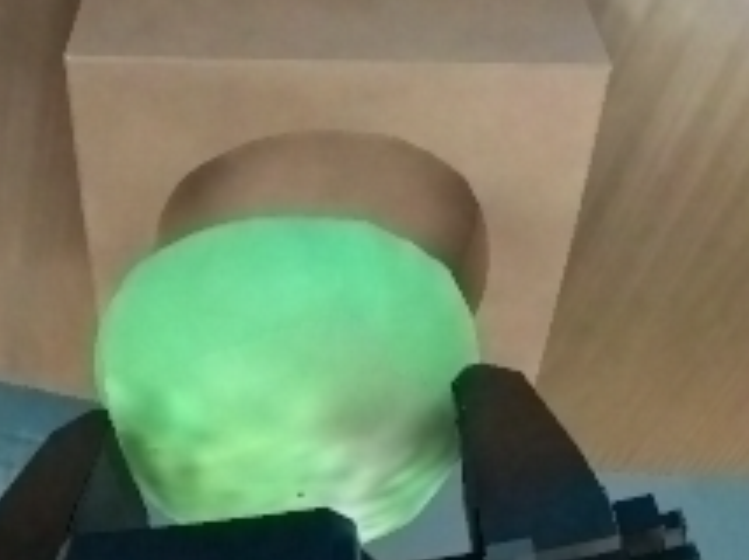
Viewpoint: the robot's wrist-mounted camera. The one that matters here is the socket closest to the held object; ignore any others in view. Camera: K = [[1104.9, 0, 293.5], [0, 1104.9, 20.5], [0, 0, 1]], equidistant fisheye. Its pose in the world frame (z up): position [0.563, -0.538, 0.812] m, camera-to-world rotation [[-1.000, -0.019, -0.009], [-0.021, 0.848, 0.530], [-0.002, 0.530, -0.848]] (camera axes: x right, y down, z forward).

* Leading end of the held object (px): [291, 367]
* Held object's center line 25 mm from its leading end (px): [295, 483]
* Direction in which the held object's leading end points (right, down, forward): [-0.03, -0.43, 0.90]
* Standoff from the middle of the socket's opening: 28.8 mm
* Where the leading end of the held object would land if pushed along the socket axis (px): [291, 247]
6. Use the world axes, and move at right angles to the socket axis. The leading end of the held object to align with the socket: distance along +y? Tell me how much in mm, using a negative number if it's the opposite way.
5.4
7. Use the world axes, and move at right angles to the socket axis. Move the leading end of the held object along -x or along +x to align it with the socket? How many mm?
-x, 6.3 mm
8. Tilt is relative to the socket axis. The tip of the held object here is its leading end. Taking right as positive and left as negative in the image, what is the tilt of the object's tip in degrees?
-2°
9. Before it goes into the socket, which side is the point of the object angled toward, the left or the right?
It's angled toward the left.
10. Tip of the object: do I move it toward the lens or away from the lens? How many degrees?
Toward the lens, 6°
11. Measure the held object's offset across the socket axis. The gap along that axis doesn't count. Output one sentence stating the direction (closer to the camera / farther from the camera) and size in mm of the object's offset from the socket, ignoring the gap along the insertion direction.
The object is 5.7 mm closer to the camera.
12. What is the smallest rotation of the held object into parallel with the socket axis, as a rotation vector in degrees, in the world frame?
[-6, 1, 0]
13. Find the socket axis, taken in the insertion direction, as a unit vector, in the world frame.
[0.00, 0.00, -1.00]
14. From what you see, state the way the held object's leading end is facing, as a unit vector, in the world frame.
[0.03, 0.11, -0.99]
